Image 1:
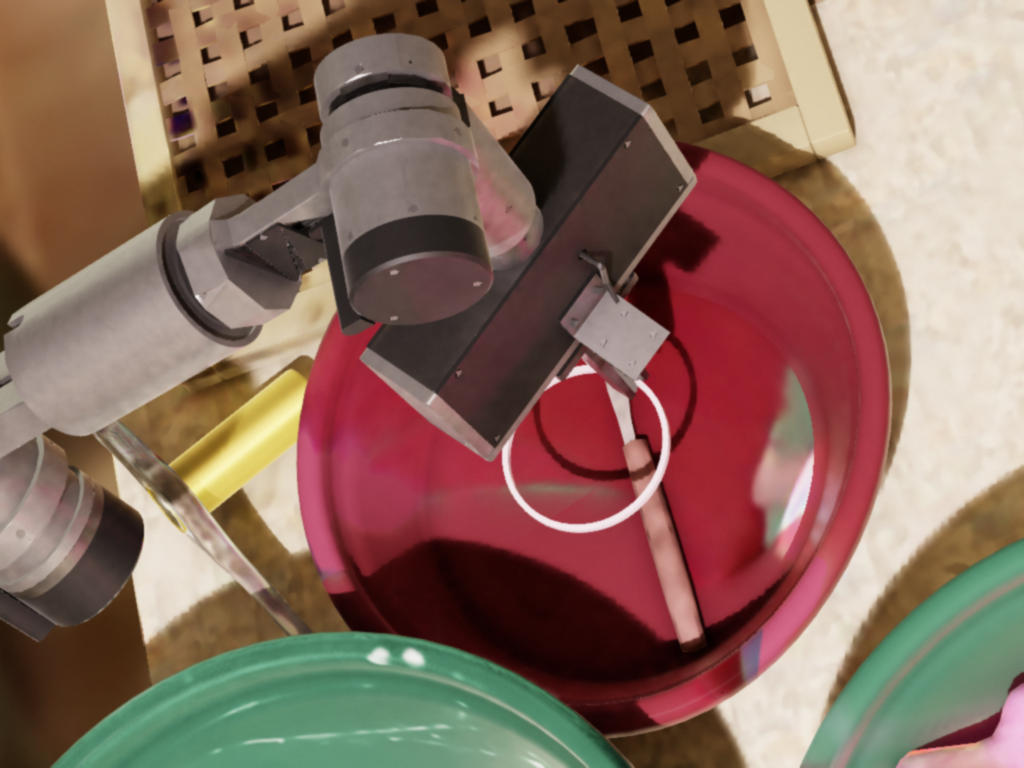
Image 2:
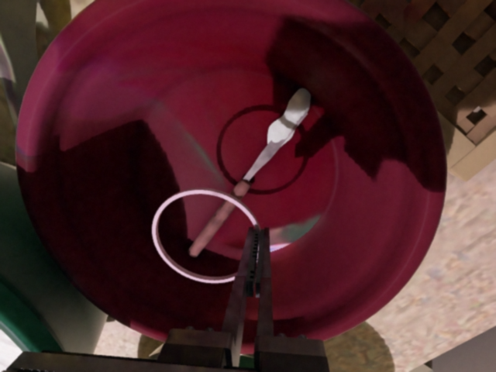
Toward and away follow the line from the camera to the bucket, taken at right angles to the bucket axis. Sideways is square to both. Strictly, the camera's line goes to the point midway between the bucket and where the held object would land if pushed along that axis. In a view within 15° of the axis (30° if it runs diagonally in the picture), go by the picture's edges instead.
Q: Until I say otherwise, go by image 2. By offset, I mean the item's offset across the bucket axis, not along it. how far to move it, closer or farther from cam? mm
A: closer, 14.2 mm

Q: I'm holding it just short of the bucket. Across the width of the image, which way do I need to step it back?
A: To the right.

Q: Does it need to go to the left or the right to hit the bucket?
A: right

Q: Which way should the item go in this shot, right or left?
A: It should go right.
